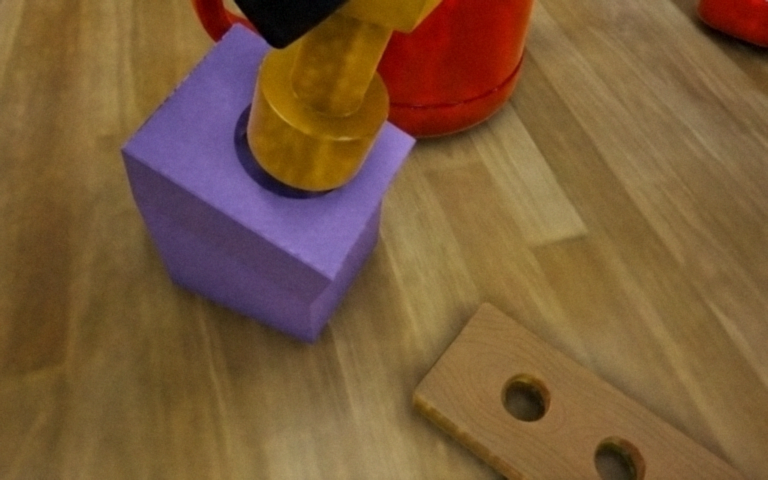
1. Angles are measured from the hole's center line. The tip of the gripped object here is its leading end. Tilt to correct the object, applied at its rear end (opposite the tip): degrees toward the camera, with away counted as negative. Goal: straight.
9°

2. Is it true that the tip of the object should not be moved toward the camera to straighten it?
Yes

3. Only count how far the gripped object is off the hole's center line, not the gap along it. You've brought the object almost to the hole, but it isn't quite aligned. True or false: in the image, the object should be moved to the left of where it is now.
True

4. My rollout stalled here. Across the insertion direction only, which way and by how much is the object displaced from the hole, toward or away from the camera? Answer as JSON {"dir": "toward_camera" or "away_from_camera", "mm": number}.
{"dir": "toward_camera", "mm": 2.0}
